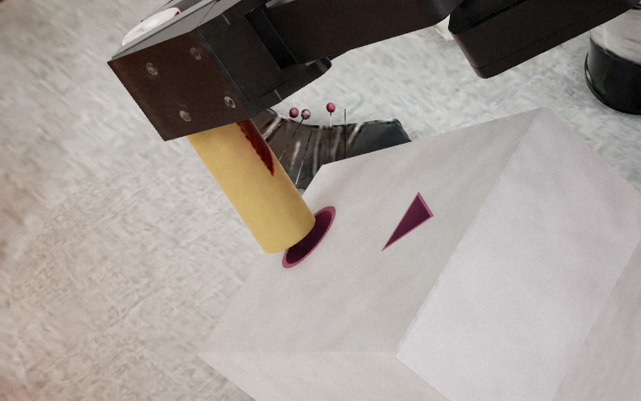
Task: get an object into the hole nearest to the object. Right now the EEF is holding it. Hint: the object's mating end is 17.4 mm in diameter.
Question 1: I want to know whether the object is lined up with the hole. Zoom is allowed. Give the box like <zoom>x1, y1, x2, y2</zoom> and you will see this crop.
<zoom>110, 50, 400, 340</zoom>
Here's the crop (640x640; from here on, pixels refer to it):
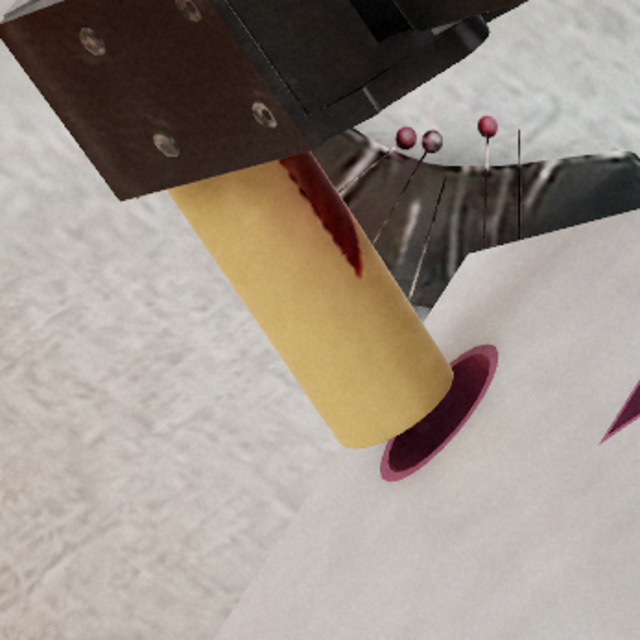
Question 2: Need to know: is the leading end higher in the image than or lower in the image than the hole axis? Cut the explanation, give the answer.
lower
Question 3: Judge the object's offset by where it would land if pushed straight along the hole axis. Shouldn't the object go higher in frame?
Yes
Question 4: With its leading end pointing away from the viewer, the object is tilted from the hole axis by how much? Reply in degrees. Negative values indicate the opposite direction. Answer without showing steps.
5.4
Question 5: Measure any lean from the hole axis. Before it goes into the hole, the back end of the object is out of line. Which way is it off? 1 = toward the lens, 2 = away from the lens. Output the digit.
1
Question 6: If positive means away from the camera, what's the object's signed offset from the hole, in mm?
-1.2 mm
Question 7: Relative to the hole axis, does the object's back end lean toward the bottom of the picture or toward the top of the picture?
up
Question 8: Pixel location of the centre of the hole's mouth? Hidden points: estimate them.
(438, 412)
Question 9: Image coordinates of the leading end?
(396, 407)
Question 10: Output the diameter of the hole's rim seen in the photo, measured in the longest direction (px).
149
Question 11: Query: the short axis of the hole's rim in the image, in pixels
46
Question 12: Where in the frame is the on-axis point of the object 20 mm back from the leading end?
(313, 283)
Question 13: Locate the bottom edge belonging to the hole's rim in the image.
(390, 470)
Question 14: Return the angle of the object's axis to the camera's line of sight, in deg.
68.0
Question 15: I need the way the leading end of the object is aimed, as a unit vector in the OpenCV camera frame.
[0.51, 0.78, 0.37]
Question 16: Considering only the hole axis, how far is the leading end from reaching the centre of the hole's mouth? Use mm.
5.2 mm
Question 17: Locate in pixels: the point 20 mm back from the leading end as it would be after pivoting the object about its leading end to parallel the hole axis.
(278, 310)
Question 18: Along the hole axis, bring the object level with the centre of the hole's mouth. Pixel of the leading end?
(426, 431)
